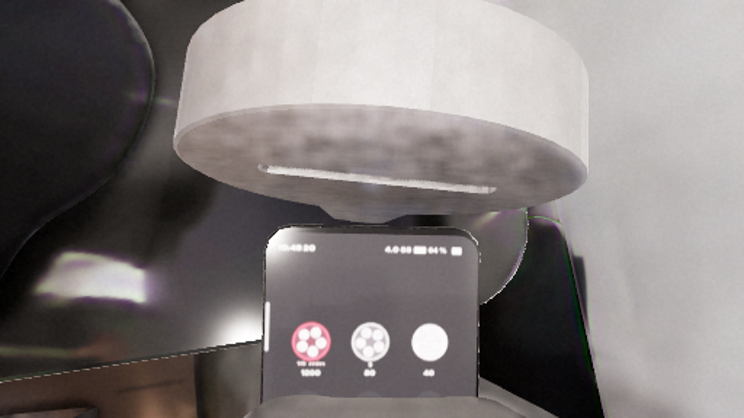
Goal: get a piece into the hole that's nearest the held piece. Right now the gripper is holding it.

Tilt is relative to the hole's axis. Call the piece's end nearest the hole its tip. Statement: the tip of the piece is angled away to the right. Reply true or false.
false
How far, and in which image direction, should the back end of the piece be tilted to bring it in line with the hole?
3° to the left
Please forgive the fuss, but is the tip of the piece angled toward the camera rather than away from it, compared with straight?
Yes
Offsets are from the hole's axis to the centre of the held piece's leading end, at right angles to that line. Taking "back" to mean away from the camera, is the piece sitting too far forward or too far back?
too far back
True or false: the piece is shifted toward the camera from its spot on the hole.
False
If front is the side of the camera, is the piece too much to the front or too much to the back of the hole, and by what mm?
Too much to the back, 16.9 mm.
